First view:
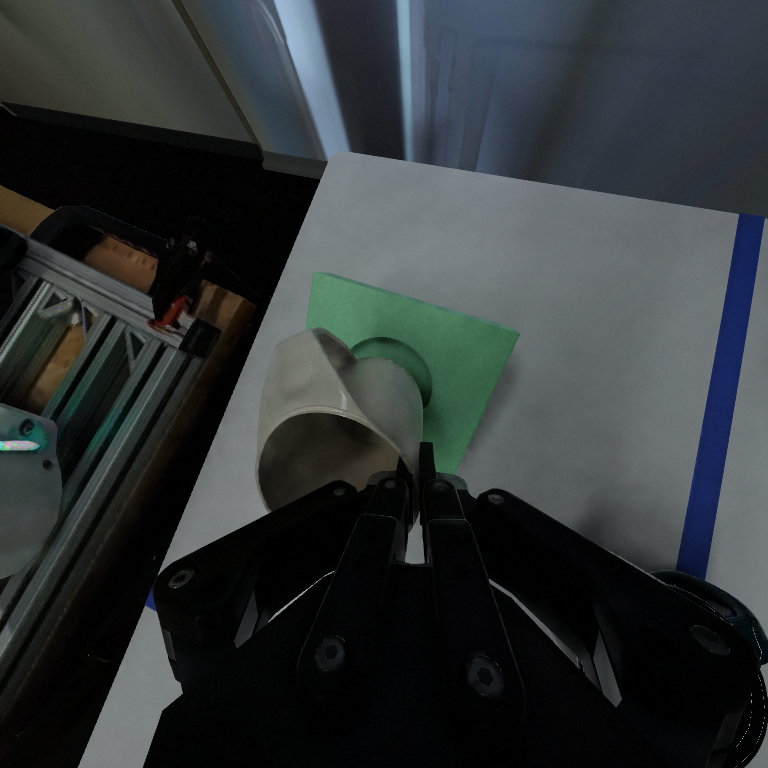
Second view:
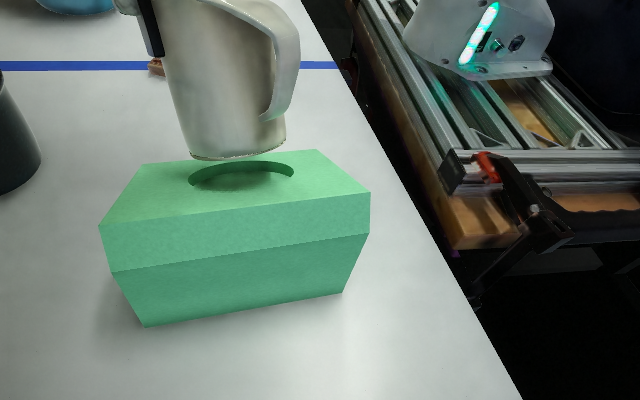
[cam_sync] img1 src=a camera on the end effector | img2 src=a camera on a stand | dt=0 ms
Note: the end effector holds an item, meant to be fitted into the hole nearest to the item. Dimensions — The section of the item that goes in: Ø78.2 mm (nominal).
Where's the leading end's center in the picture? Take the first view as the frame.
(373, 402)
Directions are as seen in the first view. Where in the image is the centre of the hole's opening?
(383, 385)
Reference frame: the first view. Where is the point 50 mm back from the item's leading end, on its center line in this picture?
(358, 433)
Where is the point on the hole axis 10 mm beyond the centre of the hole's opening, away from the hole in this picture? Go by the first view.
(380, 389)
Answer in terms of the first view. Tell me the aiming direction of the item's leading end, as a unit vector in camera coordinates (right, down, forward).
[0.15, -0.33, 0.93]
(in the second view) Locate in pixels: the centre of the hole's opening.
(242, 173)
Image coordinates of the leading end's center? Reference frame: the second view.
(239, 145)
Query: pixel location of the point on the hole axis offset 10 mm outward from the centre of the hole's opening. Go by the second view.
(240, 161)
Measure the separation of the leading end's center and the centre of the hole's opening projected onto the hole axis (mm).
21.3 mm
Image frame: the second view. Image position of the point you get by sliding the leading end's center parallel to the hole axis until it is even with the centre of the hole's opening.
(242, 171)
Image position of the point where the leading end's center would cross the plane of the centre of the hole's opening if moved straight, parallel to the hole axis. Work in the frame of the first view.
(380, 392)
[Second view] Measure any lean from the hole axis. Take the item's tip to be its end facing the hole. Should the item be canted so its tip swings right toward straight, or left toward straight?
Left
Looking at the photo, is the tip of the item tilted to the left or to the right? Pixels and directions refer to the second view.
To the right.
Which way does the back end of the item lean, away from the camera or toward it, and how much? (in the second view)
Toward the camera, 2 degrees.
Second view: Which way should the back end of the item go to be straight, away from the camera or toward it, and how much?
Away from the camera, 2 degrees.
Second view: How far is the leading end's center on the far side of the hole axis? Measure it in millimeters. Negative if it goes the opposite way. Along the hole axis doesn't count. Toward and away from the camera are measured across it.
7.7
